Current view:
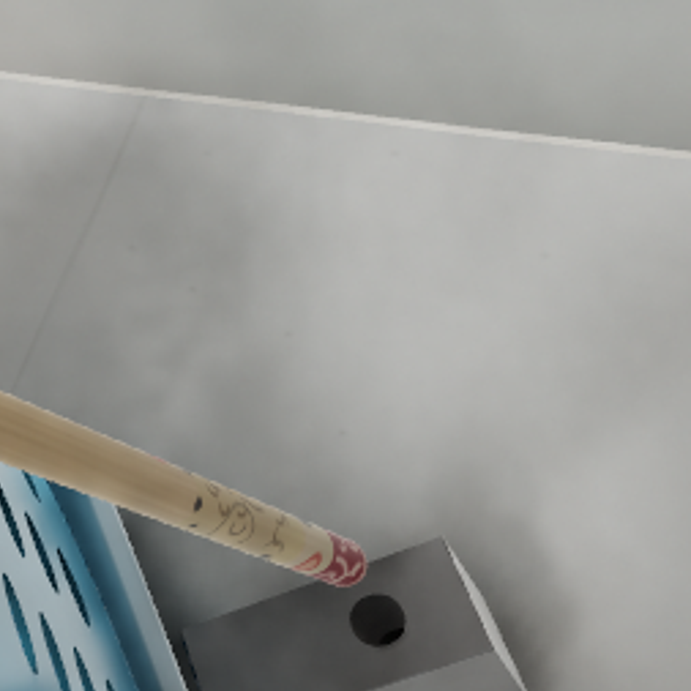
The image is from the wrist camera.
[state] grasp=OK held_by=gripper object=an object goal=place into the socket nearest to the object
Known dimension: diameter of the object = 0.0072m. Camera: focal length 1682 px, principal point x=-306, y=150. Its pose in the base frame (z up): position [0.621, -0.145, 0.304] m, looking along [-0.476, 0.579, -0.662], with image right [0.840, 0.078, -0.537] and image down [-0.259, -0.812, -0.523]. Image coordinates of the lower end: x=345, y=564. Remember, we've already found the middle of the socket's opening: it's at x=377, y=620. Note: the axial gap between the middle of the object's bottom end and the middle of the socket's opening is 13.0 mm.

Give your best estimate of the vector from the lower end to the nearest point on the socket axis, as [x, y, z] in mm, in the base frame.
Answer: [0.7, -4.5, 0.0]

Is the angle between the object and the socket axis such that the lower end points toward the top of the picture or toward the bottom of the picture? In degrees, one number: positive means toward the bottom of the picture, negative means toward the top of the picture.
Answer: -11

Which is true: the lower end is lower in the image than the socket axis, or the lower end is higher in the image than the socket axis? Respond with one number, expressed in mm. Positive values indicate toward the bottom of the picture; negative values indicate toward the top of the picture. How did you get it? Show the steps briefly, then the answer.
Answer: Lower end at x=345, y=564, socket at x=377, y=620
Gap along the axis ≈ 13.0 mm
Pushed straight in, it lands at x=368, y=593
Its miss has a component of 28.1 px toward the top of the picture
Scale that way ≈ 6.16 px/mm
Offset = 28.1 / 6.16 = 4.6 mm
Answer: -4.6

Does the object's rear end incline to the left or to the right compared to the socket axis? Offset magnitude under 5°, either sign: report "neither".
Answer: Left

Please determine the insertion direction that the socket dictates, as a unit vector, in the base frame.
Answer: [0.00, 0.00, -1.00]
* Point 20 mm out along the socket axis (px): x=342, y=575
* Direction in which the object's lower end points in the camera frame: [0.63, 0.31, 0.71]
